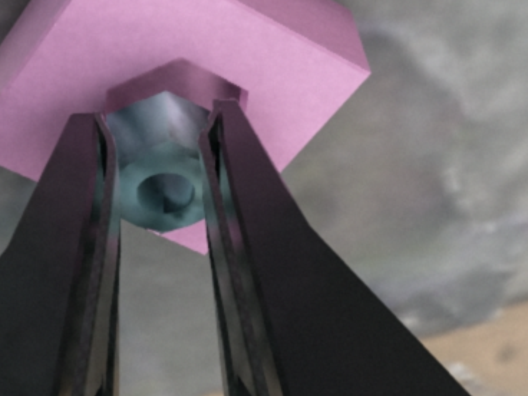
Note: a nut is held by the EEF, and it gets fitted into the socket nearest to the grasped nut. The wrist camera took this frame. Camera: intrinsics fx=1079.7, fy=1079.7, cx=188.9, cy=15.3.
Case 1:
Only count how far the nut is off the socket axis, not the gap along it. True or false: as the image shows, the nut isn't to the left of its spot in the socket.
False
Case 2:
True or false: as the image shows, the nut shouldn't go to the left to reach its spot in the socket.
True
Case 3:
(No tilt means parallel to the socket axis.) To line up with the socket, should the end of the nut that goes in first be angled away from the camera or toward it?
away
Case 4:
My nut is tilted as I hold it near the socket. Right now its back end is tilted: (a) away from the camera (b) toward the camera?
a
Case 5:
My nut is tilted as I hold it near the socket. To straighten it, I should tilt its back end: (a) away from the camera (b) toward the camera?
b
